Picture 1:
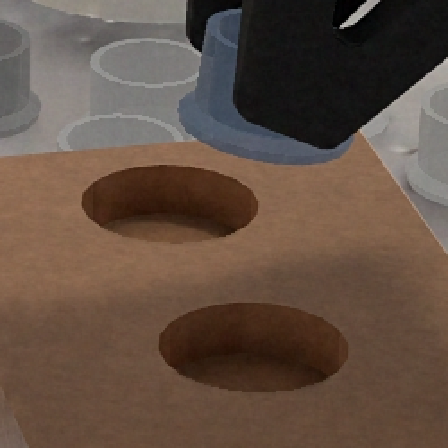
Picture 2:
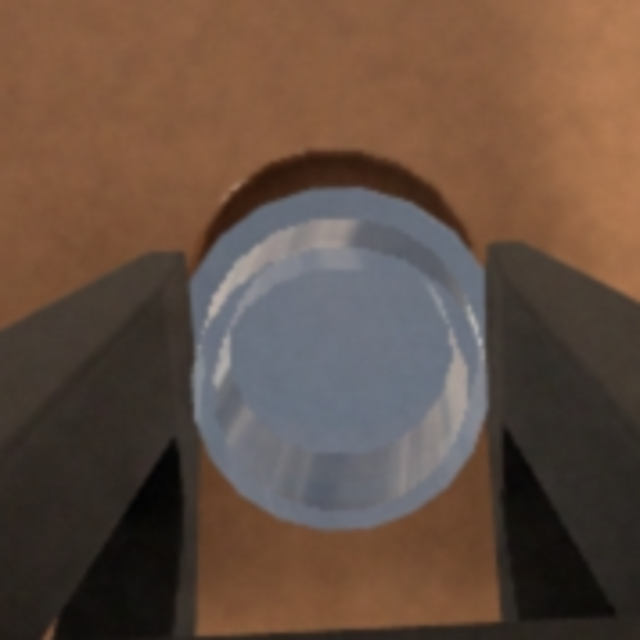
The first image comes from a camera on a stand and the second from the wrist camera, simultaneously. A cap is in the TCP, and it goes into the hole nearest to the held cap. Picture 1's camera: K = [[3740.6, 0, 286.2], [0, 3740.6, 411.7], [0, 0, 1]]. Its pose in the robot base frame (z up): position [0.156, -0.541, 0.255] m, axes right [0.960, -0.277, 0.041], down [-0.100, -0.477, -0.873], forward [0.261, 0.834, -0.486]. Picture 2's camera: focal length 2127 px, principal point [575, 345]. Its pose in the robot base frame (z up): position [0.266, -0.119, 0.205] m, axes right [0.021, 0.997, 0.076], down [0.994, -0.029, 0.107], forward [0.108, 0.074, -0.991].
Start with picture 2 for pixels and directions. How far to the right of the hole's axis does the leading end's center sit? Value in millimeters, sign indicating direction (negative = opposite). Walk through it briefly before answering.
Leading end at [341, 342], hole at [334, 296]
Gap along the axis ≈ 30.3 mm
Pushed straight in, it lands at [353, 304]
Its miss has a component of 18.6 px to the right
Scale that way ≈ 11.78 px/mm
Offset = 18.6 / 11.78 = 1.6 mm
=> 1.6
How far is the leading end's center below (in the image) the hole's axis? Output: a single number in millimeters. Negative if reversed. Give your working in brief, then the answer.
Leading end at [341, 342], hole at [334, 296]
Gap along the axis ≈ 30.3 mm
Pushed straight in, it lands at [353, 304]
Its miss has a component of 8.2 px toward the bottom of the picture
Scale that way ≈ 11.68 px/mm
Offset = 8.2 / 11.68 = 0.7 mm
=> 0.7
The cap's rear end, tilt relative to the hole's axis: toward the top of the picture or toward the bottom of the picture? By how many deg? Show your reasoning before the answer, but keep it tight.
Leading end at [341, 342]
10 mm back along its center line: [341, 379]
If it were straight, that would be at [336, 358]
The difference has a component of 21.2 px toward the bottom of the picture
At about 14.91 px/mm, that's 21.2 / 14.91 = 1.4 mm
Its rear end leans asin(1.4 / 10) = 8° that way, so its leading end points toward the top of the picture
=> Down, 8°
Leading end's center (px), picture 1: [264, 130]
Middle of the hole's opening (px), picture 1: [253, 346]
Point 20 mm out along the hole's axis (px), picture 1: [259, 209]
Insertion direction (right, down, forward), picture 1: [-0.04, 0.87, 0.49]
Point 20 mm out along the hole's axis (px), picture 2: [324, 318]
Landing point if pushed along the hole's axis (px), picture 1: [255, 340]
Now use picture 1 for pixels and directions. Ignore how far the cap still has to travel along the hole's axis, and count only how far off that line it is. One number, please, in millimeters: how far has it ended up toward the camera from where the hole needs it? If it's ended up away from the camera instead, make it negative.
-1.7 mm
